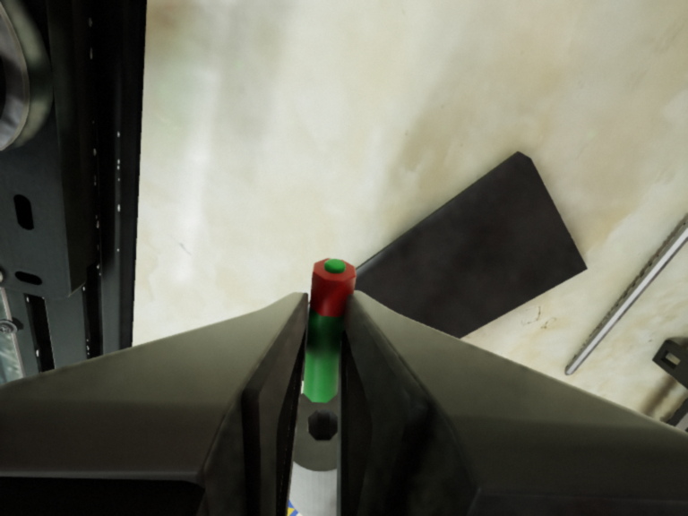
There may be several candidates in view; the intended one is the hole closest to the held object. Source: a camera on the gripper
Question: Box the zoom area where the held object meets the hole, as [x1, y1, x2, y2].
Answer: [220, 290, 420, 490]
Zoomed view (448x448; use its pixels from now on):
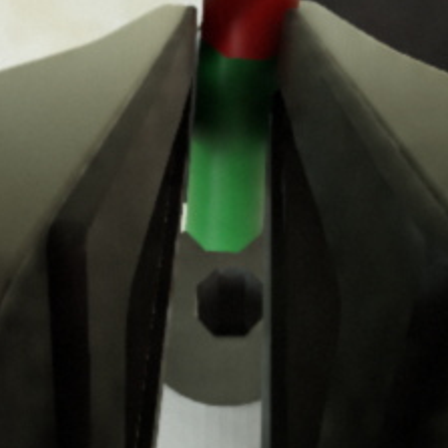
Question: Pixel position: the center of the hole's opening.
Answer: [230, 300]
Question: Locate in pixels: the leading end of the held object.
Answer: [223, 219]
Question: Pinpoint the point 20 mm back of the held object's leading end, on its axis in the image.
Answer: [234, 128]
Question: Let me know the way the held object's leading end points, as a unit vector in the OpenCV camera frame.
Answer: [-0.12, 0.87, 0.47]
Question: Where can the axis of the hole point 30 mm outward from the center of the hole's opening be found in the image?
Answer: [231, 192]
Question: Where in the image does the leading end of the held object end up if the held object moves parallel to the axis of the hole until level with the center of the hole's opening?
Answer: [223, 317]
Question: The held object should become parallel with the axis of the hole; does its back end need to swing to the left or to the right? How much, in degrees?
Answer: 5° left
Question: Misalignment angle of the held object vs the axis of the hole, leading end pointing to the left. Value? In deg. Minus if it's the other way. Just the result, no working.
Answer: 5
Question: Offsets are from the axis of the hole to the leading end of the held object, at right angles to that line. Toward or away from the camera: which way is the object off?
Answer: Toward the camera
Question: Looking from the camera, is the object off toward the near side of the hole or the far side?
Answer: Near side
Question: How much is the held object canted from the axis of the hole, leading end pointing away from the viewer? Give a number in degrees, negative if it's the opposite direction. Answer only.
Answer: -1
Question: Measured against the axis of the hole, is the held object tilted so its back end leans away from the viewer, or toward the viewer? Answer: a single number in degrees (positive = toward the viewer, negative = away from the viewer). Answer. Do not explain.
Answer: -1
